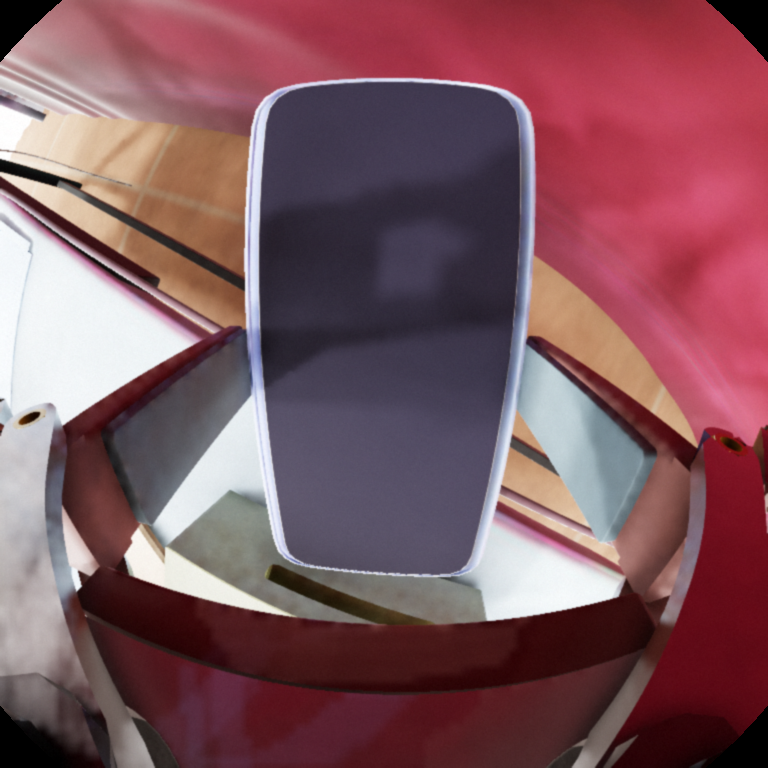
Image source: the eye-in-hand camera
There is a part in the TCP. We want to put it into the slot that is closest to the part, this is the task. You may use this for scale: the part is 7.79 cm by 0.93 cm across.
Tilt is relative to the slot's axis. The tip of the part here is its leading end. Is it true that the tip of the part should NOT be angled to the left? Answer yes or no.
no
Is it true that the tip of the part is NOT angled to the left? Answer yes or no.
yes
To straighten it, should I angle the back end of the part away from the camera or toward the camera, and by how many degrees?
Away from the camera, 13 degrees
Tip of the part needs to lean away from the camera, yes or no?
No
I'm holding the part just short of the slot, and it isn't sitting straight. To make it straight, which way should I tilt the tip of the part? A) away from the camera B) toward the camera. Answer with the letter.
B
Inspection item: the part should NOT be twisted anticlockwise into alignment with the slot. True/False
True
